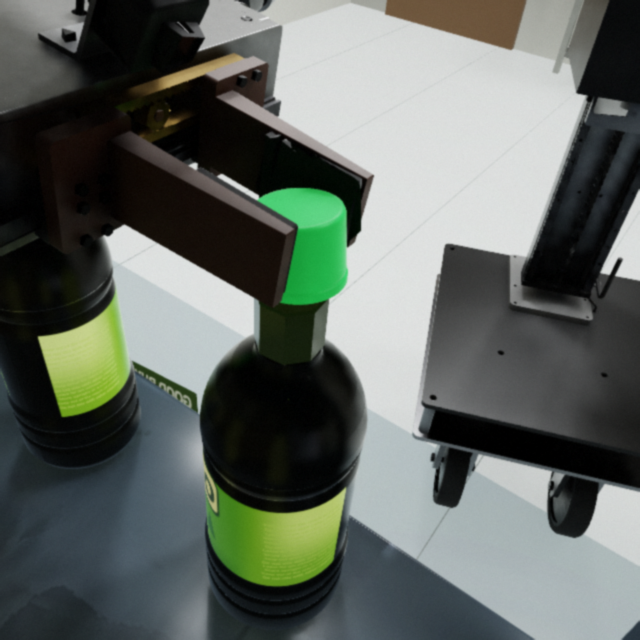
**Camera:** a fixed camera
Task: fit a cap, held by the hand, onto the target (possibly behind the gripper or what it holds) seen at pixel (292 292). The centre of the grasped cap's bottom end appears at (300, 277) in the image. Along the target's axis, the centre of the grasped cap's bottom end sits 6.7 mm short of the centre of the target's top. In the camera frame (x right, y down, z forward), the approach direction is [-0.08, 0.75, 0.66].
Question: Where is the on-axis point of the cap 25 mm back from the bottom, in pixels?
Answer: (298, 206)
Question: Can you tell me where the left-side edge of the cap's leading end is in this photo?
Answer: (253, 277)
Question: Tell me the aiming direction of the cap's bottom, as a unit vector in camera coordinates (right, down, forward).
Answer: [0.01, 0.80, 0.60]
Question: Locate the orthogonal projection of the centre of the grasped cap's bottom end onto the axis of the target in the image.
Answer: (293, 276)
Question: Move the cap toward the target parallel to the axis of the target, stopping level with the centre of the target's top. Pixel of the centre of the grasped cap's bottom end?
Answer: (299, 294)
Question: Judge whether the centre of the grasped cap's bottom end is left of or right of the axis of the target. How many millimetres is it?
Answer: right, 2.4 mm
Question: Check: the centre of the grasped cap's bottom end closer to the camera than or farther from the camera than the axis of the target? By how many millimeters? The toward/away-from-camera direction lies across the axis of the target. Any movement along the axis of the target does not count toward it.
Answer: closer, 0.6 mm
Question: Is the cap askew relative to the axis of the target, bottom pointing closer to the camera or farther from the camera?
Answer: closer
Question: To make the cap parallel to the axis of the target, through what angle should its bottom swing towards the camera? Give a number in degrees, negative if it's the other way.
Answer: -4.8
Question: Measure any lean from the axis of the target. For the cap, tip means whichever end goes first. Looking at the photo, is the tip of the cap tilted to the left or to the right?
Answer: To the right.
